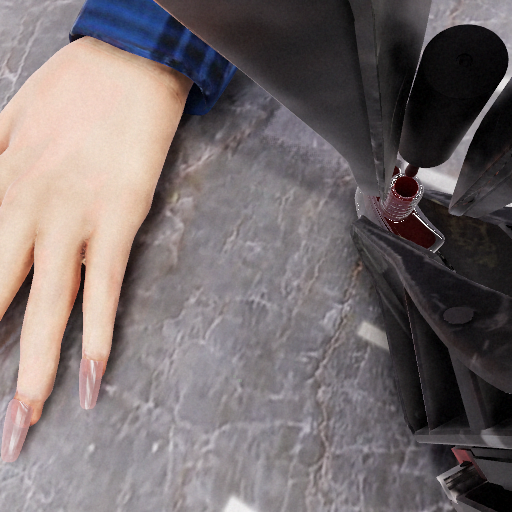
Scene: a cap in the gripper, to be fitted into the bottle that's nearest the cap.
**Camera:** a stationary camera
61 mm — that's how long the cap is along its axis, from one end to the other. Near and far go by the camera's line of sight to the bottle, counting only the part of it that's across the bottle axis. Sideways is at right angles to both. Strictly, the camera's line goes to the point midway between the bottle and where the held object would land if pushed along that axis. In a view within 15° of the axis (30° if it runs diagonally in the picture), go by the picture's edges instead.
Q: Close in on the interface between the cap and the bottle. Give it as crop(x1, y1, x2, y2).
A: crop(330, 60, 470, 200)
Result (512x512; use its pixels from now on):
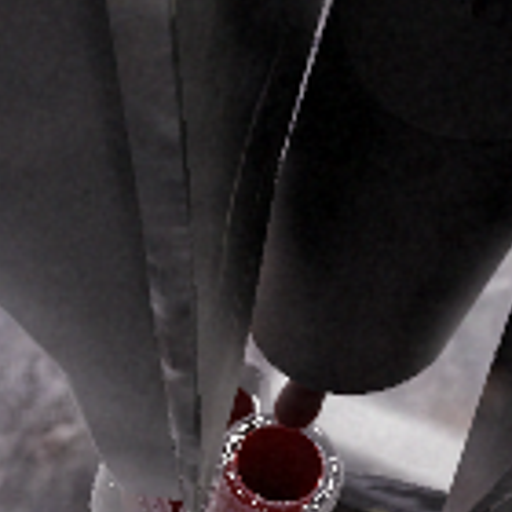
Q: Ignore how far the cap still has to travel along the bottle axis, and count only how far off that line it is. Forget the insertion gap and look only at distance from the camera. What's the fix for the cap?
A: Move it toward the camera.
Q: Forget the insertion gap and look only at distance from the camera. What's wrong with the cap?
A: Too far from the camera.
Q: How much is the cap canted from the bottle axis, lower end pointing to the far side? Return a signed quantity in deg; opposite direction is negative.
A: +10
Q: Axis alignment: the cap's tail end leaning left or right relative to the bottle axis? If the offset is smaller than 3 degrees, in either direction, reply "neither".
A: neither
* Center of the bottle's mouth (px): [278, 463]
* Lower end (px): [293, 413]
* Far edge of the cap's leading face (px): [303, 394]
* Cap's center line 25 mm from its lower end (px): [349, 296]
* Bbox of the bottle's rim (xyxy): [236, 427, 322, 501]
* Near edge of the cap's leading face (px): [284, 432]
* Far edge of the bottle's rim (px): [295, 430]
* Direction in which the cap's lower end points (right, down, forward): [0.20, 0.15, 0.97]
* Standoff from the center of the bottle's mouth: 1.0 mm
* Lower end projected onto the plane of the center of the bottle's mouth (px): [291, 419]
